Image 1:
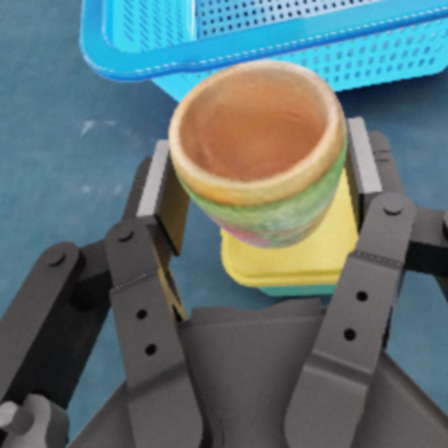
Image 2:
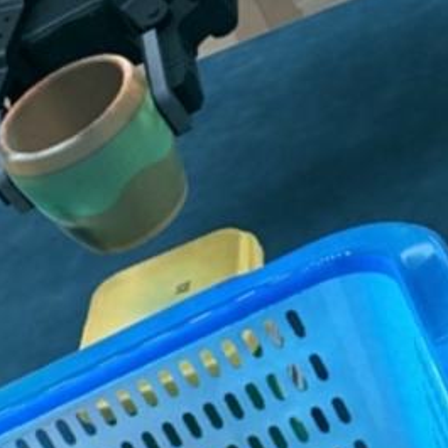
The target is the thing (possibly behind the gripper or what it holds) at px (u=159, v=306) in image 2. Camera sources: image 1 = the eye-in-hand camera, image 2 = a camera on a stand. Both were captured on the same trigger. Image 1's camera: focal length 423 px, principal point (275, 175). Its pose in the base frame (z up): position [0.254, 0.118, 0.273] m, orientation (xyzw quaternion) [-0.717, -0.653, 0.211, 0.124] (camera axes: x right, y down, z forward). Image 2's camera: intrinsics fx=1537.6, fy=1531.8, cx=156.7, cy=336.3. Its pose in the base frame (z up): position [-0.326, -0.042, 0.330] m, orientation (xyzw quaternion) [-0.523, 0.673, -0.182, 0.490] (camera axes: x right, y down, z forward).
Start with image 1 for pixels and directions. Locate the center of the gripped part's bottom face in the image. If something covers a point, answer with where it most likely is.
(275, 202)
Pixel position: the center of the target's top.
(292, 189)
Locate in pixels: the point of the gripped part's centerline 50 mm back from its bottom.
(253, 121)
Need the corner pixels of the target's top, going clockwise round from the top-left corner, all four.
(231, 125), (351, 115), (368, 269), (224, 275)
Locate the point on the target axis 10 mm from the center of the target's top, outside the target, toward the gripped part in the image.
(290, 180)
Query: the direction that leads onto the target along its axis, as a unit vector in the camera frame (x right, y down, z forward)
[0.14, 0.45, 0.88]
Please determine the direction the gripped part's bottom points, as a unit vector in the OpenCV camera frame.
[0.14, 0.58, 0.80]
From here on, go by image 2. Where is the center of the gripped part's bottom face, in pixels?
(135, 212)
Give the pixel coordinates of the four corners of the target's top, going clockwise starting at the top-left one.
(93, 281), (242, 218), (236, 336), (67, 403)
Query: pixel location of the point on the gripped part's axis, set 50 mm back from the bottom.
(66, 111)
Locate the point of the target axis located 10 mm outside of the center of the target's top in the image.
(146, 285)
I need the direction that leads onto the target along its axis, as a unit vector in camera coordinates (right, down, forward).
[0.47, 0.76, 0.45]
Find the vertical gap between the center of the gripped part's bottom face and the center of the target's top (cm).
2.98 cm
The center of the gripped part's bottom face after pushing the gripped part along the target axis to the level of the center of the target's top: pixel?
(173, 275)
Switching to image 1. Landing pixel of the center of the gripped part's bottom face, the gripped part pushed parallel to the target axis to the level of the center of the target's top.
(284, 227)
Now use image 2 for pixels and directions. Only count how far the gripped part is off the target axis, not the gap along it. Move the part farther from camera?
No
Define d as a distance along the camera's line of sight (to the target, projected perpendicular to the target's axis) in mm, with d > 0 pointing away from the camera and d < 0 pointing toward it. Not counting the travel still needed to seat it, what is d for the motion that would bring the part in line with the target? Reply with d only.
-17.1
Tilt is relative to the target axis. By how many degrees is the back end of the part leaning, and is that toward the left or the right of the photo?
3°, toward the left.
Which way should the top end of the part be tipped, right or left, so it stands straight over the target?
It should be tipped right.
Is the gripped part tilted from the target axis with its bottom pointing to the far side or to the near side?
Far side
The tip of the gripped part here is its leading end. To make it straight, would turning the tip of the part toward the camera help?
Yes
